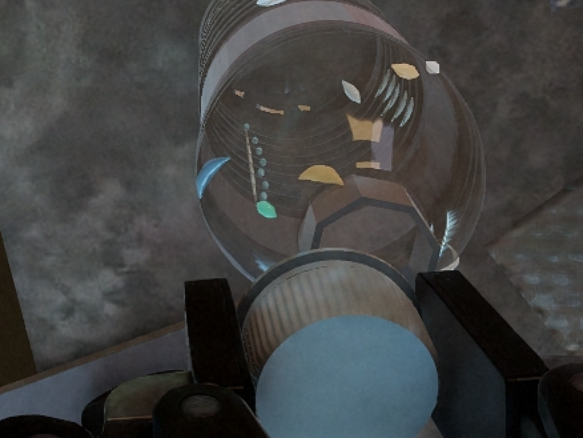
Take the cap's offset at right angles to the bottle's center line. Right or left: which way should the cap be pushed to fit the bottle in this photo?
It should be pushed to the right.

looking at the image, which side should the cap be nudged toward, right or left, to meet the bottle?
right

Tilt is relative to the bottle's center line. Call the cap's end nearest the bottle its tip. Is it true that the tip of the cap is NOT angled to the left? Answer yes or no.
no

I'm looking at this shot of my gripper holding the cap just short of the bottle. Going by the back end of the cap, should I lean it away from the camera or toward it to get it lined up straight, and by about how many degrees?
Toward the camera, 8°

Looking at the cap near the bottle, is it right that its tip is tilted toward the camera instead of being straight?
Yes

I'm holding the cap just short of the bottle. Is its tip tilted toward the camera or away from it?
Toward the camera.
